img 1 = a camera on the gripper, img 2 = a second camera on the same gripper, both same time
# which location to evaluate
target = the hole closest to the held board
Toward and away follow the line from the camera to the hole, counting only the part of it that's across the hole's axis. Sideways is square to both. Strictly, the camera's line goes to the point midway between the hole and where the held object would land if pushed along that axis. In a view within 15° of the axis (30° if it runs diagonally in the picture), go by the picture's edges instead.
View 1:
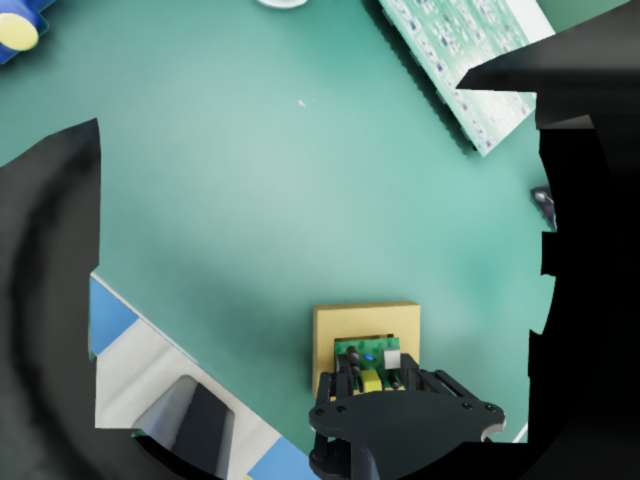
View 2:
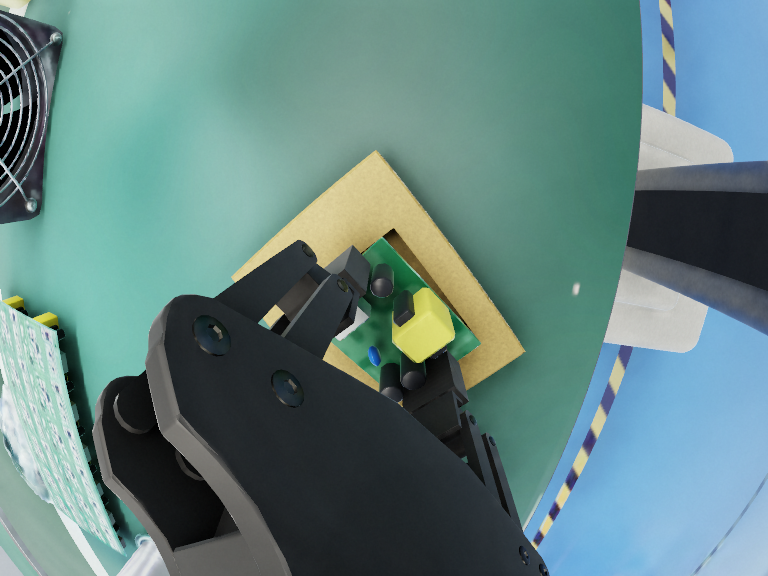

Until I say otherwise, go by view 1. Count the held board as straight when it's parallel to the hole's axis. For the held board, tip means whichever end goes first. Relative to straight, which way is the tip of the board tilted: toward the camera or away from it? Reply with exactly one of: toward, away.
away
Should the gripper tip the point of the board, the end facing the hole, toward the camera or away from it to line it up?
Toward the camera
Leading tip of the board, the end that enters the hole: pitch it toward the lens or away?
Toward the lens
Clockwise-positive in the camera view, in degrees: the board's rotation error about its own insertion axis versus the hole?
-4°
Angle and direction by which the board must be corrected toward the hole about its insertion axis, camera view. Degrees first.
4° clockwise
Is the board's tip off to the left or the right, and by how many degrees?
The right, 7°
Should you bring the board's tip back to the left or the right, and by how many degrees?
The left, 7°
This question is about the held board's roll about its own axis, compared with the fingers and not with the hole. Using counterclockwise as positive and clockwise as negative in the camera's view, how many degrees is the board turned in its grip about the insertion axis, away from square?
+3°
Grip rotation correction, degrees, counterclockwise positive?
-3°
